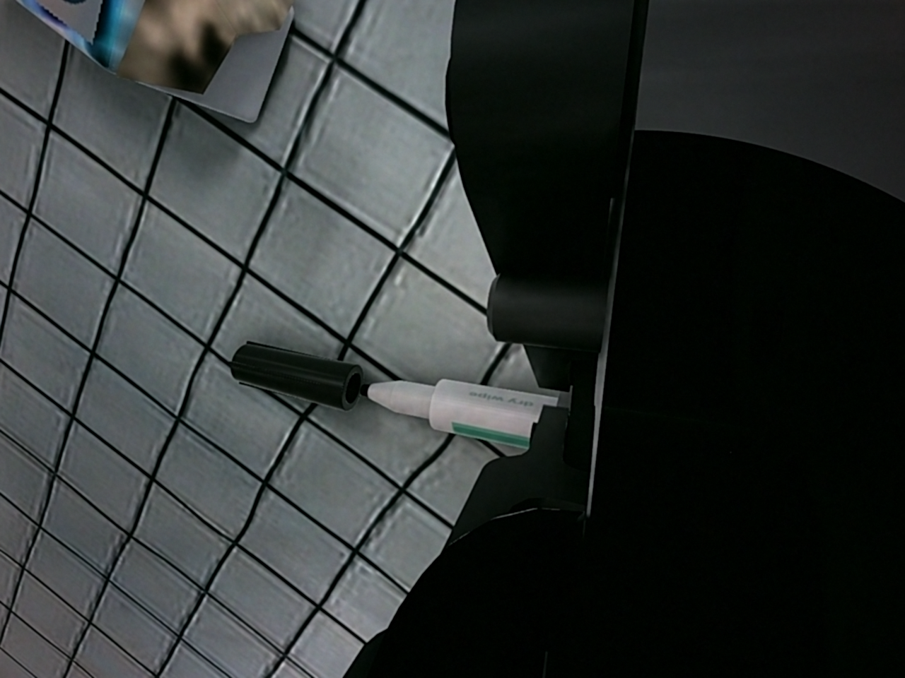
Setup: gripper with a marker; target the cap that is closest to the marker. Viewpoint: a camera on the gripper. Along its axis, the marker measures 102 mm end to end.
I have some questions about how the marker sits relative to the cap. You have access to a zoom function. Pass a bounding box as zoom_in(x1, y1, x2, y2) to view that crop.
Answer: zoom_in(330, 320, 460, 450)
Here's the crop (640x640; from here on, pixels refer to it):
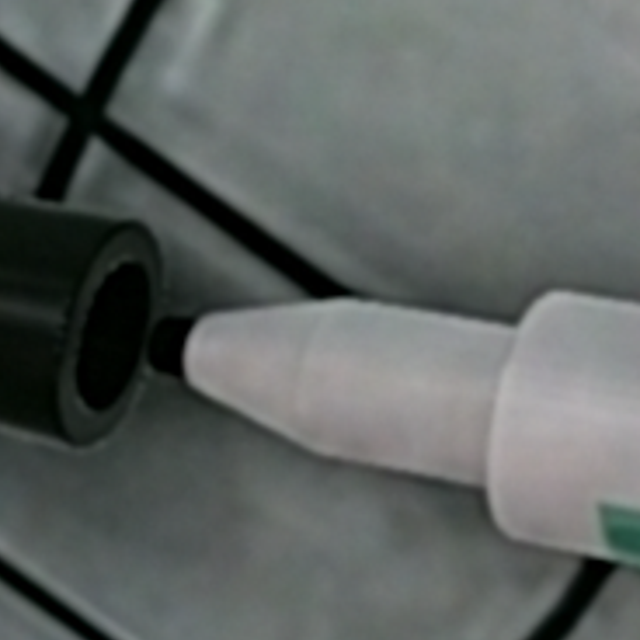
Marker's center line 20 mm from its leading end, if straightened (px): [446, 409]
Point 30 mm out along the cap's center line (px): [540, 436]

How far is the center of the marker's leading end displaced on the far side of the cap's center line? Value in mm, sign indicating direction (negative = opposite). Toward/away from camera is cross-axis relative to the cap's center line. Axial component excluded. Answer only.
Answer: -0.2

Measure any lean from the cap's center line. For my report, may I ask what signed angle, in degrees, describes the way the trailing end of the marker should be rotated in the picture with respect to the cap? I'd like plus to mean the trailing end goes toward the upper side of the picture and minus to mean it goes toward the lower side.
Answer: -2°

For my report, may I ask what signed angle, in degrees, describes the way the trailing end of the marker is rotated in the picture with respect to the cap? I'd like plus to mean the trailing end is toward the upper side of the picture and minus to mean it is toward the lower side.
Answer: +2°
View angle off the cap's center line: 67°
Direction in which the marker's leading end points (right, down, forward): [-0.93, -0.12, 0.36]
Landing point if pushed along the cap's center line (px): [114, 331]
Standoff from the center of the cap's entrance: 3.6 mm
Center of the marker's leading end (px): [163, 343]
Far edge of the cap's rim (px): [142, 342]
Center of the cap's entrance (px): [114, 335]

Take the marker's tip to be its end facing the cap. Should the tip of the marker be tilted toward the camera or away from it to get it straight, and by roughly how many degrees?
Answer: Toward the camera, 10°

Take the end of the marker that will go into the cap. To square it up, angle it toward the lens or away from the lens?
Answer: Toward the lens
